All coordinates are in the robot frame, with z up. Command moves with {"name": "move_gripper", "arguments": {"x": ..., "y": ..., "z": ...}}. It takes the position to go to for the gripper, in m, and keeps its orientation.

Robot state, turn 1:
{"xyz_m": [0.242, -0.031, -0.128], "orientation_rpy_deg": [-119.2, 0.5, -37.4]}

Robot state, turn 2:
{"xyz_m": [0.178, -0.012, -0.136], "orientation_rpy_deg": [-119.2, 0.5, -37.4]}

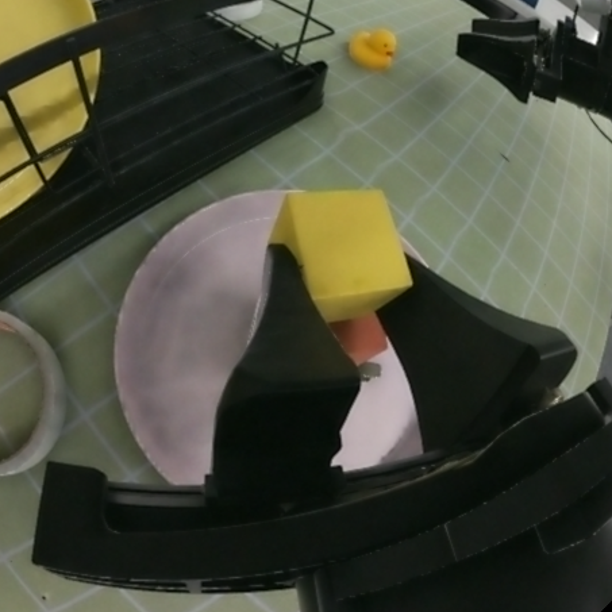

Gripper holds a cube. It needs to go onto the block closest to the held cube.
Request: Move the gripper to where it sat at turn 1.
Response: {"name": "move_gripper", "arguments": {"x": 0.242, "y": -0.031, "z": -0.128}}

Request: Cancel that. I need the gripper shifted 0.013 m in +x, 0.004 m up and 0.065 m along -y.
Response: {"name": "move_gripper", "arguments": {"x": 0.191, "y": -0.077, "z": -0.132}}

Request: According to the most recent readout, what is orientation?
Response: [-119.2, 0.5, -37.4]
